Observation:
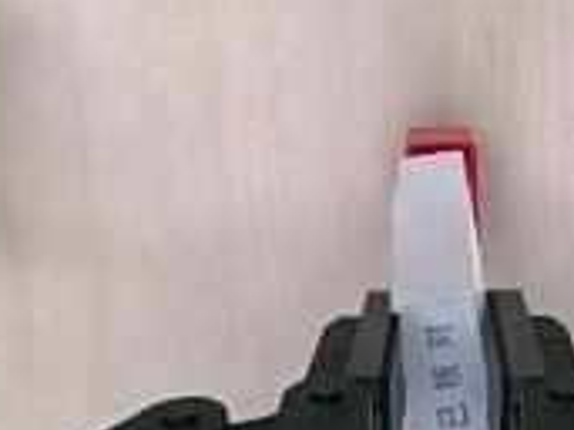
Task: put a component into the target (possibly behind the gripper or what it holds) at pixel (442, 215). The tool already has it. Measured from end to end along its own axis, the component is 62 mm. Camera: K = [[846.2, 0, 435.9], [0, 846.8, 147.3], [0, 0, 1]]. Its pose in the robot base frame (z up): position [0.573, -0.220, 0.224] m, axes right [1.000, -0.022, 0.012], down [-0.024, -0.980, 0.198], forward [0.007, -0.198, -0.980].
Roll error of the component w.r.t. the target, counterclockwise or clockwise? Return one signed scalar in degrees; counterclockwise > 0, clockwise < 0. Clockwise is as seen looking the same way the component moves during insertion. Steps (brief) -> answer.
Across its leading end, its midline runs from (411, 223) to (472, 214)
Matched to the target, that would run from (410, 219) to (472, 218)
So it's rolled about 8° counterclockwise
Answer: 8

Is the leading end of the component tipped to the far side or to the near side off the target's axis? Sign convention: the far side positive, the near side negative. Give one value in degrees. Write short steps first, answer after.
Leading end at (441, 219)
50 mm back along its center line: (445, 341)
If it were straight, that would be at (446, 295)
The difference has a component of 47.9 px to the far side
At about 5.04 px/mm, that's 47.9 / 5.04 = 9.5 mm
Its back end leans asin(9.5 / 50) = 11° that way, so its leading end points to the near side
Answer: -11

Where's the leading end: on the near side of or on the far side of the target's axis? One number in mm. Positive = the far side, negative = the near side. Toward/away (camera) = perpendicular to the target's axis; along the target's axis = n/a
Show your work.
Leading end at (441, 219), target at (442, 215)
Gap along the axis ≈ 4.1 mm
Pushed straight in, it lands at (441, 214)
Its miss has a component of 1.6 px to the near side
Scale that way ≈ 3.9 px/mm
Offset = 1.6 / 3.9 = 0.4 mm
Answer: -0.4

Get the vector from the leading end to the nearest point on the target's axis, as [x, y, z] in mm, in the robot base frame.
[0.3, -0.4, 0.0]

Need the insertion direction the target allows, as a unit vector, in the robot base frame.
[0.00, 0.00, -1.00]

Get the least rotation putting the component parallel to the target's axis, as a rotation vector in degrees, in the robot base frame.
[-11, 0, 0]

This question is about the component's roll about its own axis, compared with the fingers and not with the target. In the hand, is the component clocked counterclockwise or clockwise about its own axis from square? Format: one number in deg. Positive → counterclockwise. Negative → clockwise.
9

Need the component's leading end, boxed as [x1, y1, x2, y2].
[398, 149, 481, 283]

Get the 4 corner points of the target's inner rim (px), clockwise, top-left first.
(408, 147), (473, 145), (475, 282), (412, 284)

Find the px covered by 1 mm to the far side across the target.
3.9

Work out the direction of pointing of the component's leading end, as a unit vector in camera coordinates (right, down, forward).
[-0.01, -0.38, 0.92]
